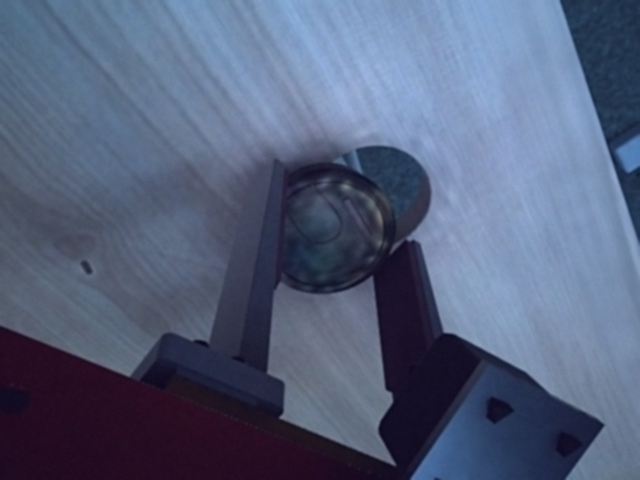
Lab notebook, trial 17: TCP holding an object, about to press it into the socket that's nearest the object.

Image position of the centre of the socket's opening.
[372, 200]
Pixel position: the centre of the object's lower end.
[323, 216]
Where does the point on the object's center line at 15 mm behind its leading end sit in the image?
[328, 235]
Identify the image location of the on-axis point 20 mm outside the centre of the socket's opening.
[380, 229]
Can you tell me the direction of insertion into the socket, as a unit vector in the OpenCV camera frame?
[-0.08, -0.55, 0.83]
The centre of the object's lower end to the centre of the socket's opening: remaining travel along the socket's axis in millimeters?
7 mm
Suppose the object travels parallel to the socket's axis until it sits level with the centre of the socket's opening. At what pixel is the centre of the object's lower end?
[321, 207]
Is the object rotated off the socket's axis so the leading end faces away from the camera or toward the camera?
Away
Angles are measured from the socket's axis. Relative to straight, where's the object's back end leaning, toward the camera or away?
It's leaning toward the camera.
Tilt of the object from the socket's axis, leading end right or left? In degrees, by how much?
Left, 4°
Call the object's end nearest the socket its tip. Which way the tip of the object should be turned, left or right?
It should be turned to the right.
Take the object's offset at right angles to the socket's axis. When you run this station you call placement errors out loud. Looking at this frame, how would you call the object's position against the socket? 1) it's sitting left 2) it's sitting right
1
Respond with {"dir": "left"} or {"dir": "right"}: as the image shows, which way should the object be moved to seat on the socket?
{"dir": "right"}
